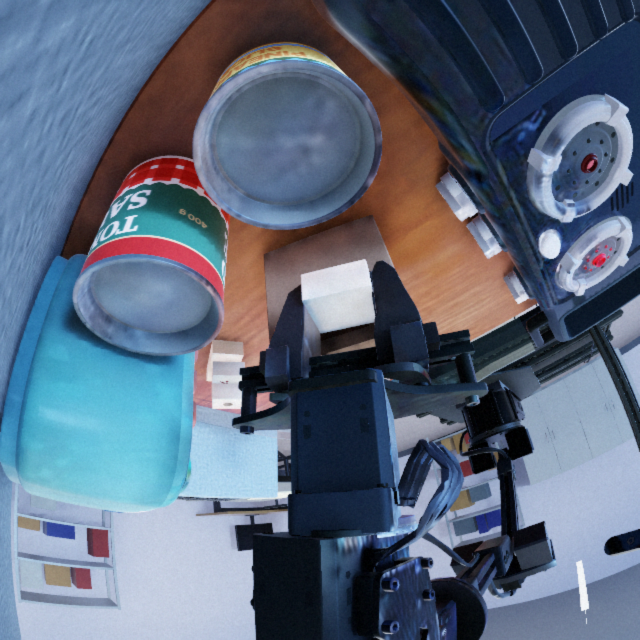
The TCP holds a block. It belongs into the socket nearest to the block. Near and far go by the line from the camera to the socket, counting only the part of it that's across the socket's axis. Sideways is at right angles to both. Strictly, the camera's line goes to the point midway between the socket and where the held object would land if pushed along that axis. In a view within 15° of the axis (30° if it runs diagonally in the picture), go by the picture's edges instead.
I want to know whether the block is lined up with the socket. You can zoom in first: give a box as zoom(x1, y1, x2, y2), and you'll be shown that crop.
zoom(290, 210, 450, 370)
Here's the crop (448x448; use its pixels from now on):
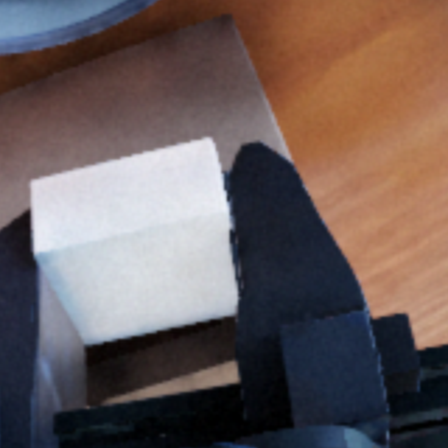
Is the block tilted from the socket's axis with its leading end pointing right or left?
Left
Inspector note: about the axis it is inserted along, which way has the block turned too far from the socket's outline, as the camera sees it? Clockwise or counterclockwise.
clockwise
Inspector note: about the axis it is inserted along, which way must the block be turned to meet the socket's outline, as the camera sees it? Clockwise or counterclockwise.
counterclockwise
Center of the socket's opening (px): (130, 313)
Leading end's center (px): (163, 293)
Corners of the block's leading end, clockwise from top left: (79, 277), (239, 241), (253, 311), (85, 347)
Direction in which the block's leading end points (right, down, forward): [0.28, 0.52, 0.81]
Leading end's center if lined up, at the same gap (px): (127, 307)
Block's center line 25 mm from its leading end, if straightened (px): (122, 214)
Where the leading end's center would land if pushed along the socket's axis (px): (166, 299)
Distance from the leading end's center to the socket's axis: 7 mm
